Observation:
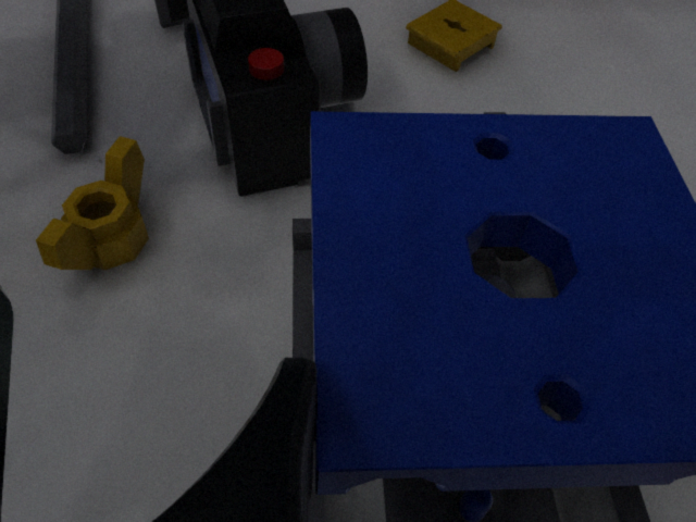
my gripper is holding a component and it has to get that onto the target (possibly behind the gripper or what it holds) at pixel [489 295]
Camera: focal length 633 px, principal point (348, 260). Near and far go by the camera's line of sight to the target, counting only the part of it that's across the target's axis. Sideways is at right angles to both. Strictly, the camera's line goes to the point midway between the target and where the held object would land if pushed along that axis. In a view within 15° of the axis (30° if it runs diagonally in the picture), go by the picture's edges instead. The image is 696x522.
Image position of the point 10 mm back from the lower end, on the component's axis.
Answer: (519, 259)

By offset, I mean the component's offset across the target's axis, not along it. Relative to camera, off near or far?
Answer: Far

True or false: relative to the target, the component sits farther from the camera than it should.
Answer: True

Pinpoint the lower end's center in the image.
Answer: (507, 286)

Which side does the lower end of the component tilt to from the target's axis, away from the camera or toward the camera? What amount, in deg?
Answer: 0 degrees

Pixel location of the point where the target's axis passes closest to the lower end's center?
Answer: (492, 289)
